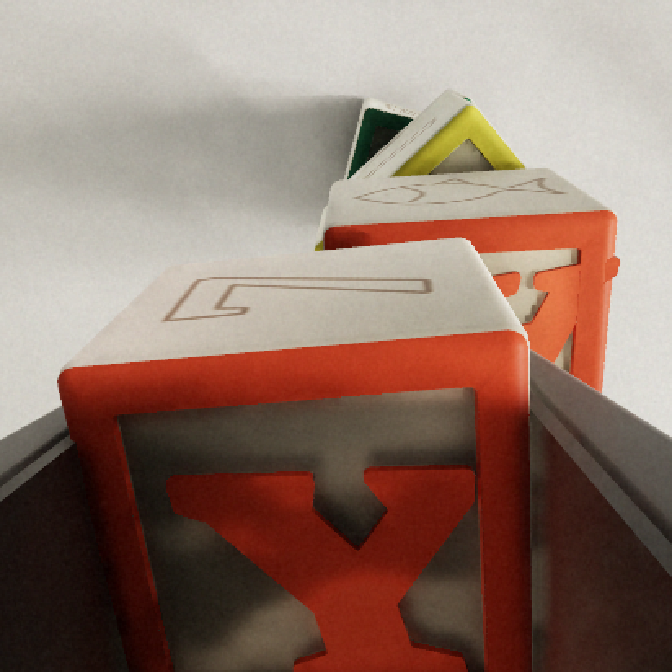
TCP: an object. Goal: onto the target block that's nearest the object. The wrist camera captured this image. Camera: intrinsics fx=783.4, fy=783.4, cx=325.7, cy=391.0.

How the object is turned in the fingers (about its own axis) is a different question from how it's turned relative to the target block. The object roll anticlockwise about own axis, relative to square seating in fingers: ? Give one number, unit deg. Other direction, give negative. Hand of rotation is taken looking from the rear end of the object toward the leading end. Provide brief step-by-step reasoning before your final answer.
Across its leading end, its midline runs from (189, 403) to (477, 380)
Square in the fingers, that would run from (188, 399) to (477, 383)
So it's rolled about 2° anticlockwise
Answer: 2

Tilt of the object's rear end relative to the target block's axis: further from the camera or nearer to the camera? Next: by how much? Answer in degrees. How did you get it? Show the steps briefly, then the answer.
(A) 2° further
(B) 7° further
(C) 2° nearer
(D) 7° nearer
If it were straight, the object would be seen about 24° from end-on
It's seen about 22° from end-on
Its rear end leans 24 - 22 = 2° nearer to the camera, so its leading end points further from the camera
Answer: C

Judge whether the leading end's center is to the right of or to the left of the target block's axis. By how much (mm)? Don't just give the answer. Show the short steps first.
Leading end at (331, 391), target block at (468, 356)
Gap along the axis ≈ 5.8 mm
Pushed straight on, it lands at (333, 370)
Its miss has a component of 136.6 px to the left
Scale that way ≈ 9.17 px/mm
Offset = 136.6 / 9.17 = 14.9 mm
Answer: 14.9 mm left

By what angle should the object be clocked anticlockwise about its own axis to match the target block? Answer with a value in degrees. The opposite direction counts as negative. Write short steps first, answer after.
Across its leading end, its midline runs from (189, 403) to (477, 380)
Matched to the target block, that would run from (188, 396) to (477, 386)
So it's rolled about 3° anticlockwise
Answer: -3
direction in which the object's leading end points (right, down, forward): [0.05, -0.38, 0.92]
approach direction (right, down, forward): [0.04, -0.40, 0.91]
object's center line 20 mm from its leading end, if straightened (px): (321, 492)
